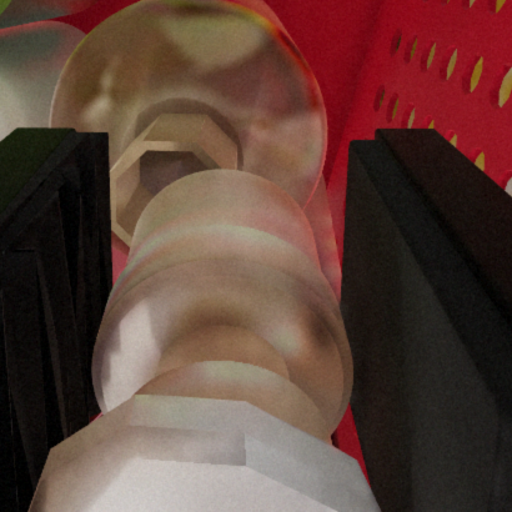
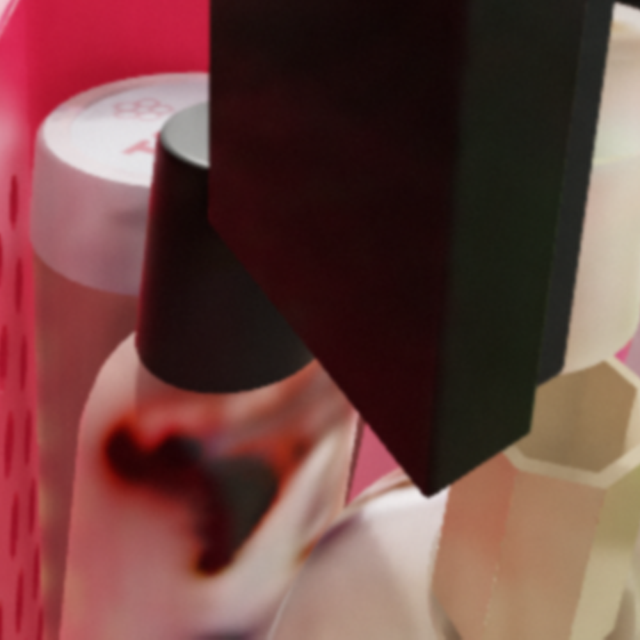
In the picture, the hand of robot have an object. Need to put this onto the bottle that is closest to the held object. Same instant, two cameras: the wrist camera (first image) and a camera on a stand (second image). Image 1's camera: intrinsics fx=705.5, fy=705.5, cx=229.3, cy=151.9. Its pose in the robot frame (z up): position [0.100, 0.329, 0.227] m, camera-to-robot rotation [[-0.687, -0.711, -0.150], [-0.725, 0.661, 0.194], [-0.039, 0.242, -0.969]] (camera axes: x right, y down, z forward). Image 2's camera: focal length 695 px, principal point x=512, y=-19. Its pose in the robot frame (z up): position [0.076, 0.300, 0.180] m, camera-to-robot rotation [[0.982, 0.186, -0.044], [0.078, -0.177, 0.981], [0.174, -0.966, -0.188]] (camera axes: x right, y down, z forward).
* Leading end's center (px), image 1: x=223, y=256
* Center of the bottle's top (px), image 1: x=169, y=204
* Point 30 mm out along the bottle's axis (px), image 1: x=135, y=292
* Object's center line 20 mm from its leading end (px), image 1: x=217, y=345
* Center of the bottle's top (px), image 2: x=560, y=395
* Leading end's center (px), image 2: x=507, y=281
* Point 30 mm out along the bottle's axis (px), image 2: x=622, y=115
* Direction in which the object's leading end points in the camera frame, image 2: [-0.12, 0.98, 0.15]
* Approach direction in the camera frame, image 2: [-0.17, 0.97, 0.19]
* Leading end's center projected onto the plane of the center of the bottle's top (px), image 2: x=480, y=417
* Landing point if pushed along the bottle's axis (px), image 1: x=228, y=218
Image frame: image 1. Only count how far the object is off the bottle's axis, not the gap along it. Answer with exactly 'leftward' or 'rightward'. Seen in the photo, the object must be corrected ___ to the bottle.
leftward
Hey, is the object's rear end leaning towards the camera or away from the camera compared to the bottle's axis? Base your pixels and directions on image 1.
Away
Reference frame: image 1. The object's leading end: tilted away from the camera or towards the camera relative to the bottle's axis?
Towards
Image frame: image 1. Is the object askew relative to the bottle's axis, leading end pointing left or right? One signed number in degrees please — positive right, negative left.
-1.8
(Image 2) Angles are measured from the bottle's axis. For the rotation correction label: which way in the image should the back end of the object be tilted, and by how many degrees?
Right, 3.8°
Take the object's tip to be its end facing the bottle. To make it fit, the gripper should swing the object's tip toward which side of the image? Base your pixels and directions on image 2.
Left
